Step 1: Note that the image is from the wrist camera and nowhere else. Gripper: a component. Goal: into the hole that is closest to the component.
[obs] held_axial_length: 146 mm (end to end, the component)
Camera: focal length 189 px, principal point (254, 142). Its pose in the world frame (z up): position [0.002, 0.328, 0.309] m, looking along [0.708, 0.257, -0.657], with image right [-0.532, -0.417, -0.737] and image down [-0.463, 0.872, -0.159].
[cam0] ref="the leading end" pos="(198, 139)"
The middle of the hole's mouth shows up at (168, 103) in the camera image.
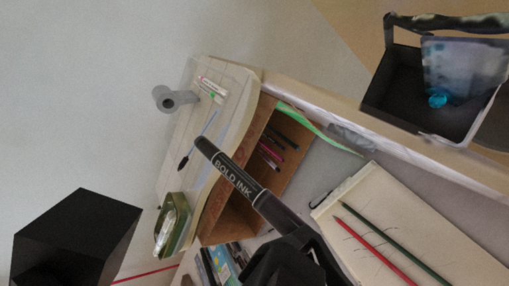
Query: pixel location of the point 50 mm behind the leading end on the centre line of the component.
(229, 168)
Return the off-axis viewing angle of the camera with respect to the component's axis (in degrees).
52 degrees
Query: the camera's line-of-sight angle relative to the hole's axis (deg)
21 degrees
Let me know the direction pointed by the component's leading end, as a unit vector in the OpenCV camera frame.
[-0.72, -0.56, 0.42]
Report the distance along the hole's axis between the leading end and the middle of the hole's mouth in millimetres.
Can't tell exactly from this far: roughly 124 to 160 mm. A closer look would settle it.
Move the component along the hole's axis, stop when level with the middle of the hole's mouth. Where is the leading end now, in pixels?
(169, 98)
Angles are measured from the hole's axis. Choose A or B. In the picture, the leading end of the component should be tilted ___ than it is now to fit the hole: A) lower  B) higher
A
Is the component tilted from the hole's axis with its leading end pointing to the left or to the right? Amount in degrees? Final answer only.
left, 15 degrees
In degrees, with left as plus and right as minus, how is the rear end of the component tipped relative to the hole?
-15°
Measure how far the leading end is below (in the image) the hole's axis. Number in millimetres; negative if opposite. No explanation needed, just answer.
-8
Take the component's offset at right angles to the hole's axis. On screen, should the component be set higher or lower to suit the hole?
lower
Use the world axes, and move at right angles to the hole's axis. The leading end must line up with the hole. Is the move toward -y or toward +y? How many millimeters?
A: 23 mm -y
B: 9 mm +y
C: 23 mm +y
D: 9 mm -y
B
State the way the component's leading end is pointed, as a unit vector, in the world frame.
[0.94, -0.08, 0.34]
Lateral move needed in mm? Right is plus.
-3 mm
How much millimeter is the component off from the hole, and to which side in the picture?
3 mm to the right
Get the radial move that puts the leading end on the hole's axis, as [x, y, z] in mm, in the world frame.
[0.0, 8.6, -1.3]
